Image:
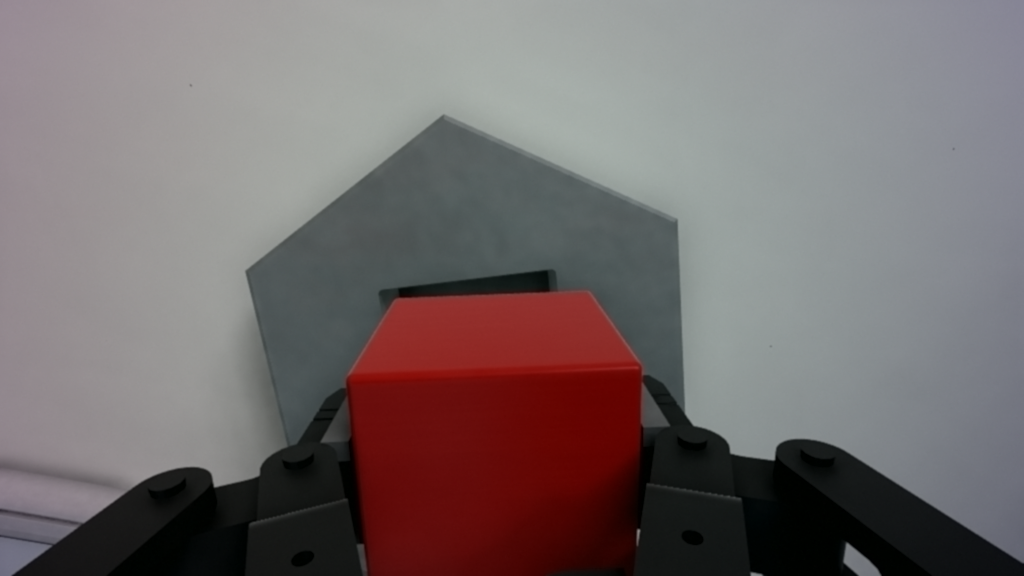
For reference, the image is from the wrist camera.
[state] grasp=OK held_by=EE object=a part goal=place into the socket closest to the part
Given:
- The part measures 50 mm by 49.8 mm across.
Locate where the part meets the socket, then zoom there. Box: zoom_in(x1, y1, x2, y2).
zoom_in(300, 160, 670, 530)
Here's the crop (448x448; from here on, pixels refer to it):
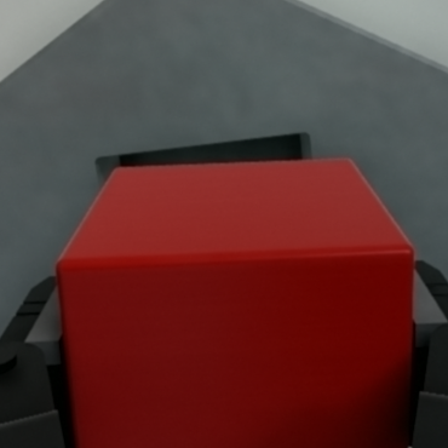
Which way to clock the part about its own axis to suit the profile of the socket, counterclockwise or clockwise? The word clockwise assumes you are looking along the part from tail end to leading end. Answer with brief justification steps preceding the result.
Across its leading end, its midline runs from (122, 276) to (351, 266)
Matched to the socket, that would run from (123, 285) to (351, 257)
So it's rolled about 5° clockwise
Final answer: counterclockwise
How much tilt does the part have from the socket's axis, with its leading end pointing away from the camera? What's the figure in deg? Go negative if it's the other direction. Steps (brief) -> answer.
Leading end at (237, 271)
50 mm back along its center line: (242, 413)
If it were straight, that would be at (241, 414)
The difference has a component of 0.3 px toward the camera
At about 5.98 px/mm, that's 0.3 / 5.98 = 0.1 mm
Its tail end leans asin(0.1 / 50) = 0° that way
Final answer: 0
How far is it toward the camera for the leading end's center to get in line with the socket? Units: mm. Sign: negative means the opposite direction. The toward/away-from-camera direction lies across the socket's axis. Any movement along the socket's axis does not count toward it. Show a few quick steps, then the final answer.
Leading end at (237, 271), socket at (215, 244)
Gap along the axis ≈ 24.2 mm
Pushed straight in, it lands at (236, 232)
Its miss has a component of 13.1 px toward the camera
Scale that way ≈ 3.69 px/mm
Offset = 13.1 / 3.69 = 3.6 mm
Final answer: -3.6
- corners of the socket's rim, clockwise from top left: (93, 157), (309, 131), (328, 325), (128, 350)
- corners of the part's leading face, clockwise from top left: (113, 166), (352, 157), (350, 367), (131, 378)
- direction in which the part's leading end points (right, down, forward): [-0.04, -0.25, 0.97]
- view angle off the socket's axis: 22°
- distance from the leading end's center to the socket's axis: 6.3 mm
